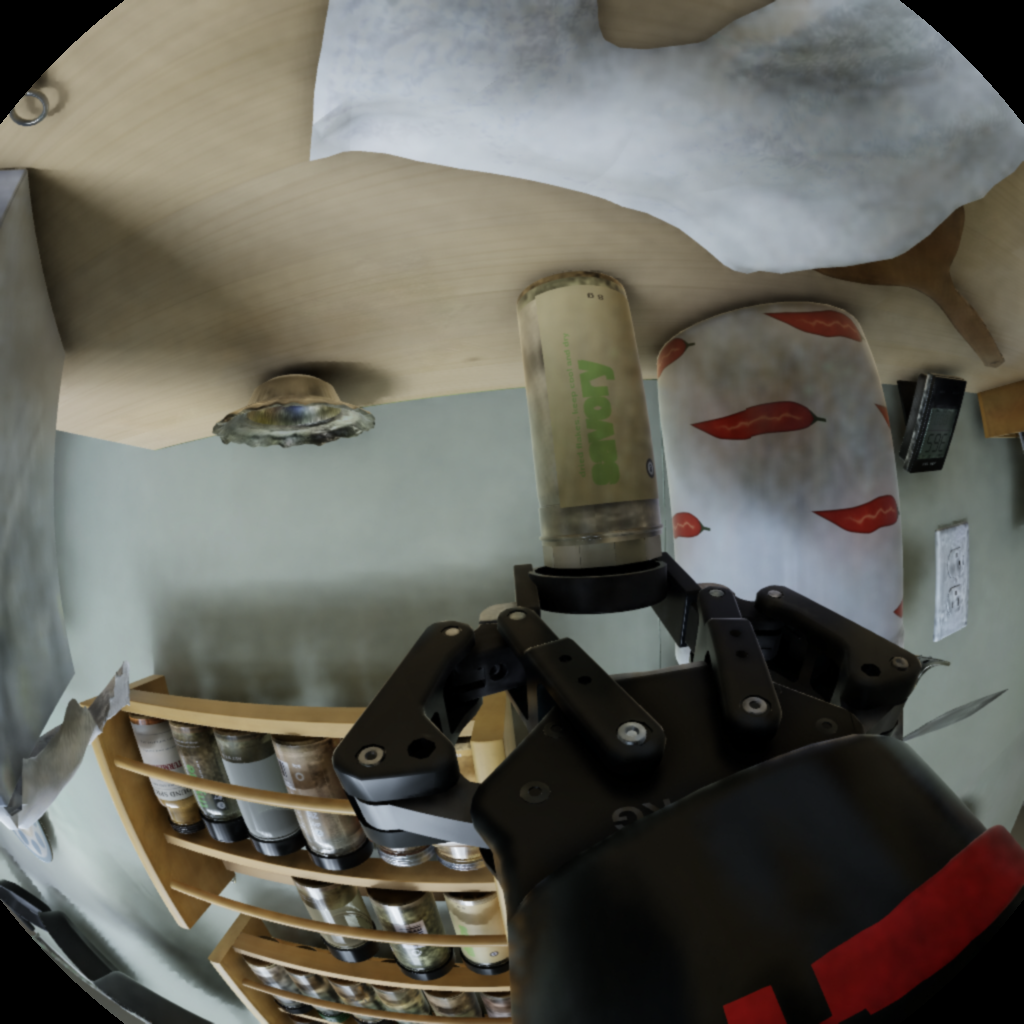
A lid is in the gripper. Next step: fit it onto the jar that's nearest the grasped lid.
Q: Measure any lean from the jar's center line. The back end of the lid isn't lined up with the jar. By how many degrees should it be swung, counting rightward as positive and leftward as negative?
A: +2°
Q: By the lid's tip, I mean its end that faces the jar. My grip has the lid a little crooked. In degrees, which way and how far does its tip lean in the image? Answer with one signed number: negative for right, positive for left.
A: -2°
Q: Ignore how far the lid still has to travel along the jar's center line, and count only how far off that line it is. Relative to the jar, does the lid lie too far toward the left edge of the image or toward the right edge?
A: It lies too far toward the left edge.
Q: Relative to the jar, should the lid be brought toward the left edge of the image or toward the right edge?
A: It should be brought toward the right edge.
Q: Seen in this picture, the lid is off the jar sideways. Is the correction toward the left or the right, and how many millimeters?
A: Toward the right, 2.6 mm
